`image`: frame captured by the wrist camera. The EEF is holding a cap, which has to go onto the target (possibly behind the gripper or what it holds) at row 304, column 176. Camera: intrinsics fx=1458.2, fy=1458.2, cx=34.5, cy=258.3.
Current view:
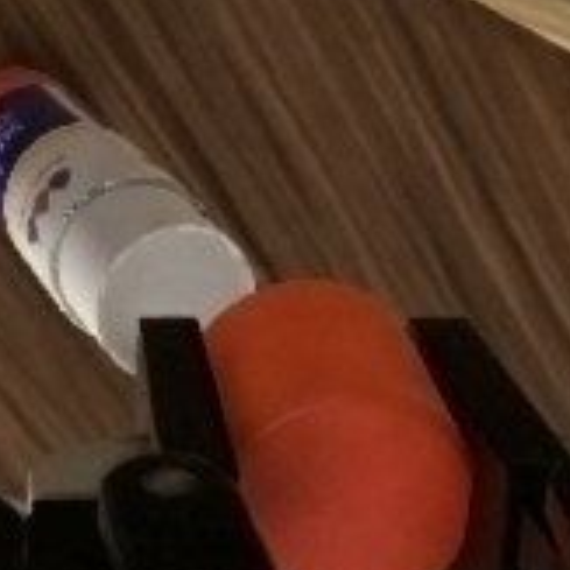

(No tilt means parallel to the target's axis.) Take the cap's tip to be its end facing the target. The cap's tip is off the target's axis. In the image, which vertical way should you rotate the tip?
Down

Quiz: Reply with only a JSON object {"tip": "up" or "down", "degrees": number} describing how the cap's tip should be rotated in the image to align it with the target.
{"tip": "down", "degrees": 5}

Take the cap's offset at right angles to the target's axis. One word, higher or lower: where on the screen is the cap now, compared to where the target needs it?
higher

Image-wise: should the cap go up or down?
Down

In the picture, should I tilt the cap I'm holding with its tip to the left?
Yes

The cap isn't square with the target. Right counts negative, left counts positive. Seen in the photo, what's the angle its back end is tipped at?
13°

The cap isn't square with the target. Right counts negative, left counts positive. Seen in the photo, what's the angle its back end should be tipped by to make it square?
-13°
